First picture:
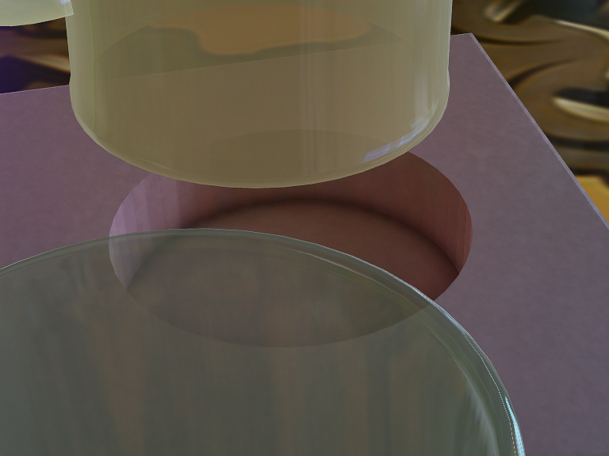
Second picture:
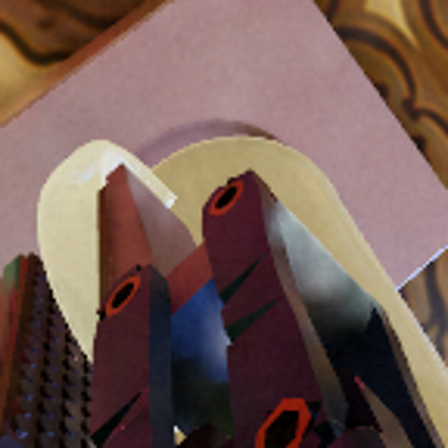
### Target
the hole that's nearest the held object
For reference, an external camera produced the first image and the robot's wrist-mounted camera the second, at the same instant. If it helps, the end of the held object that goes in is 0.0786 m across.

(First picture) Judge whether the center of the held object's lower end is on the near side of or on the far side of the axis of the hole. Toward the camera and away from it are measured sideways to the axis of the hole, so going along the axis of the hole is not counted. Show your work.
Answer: The first picture: leading end at (260,84), hole at (290,224)
The second picture: leading end at (228,255), hole at (208,229)
Let g be the gap along the axis, d the offset away from the first picture's camera, and s the offset to the right in the first picture
s ≈ -4.7 mm
In the first picture it looks 29.9 mm out along the axis: 0.8 g + 0.59 d + 0.01 s = 29.9
In the second picture it looks 3.9 mm across the axis (right is positive): 0.98 d + 0.2 s = 3.9
Solving: g = 33.8 mm, d = 4.9 mm
Answer: far side
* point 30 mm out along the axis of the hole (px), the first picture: (284,109)
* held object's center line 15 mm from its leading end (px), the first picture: (259,19)
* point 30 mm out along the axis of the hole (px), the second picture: (220,270)
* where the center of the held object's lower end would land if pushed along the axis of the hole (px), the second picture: (214,211)
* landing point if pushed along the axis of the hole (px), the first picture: (268,213)
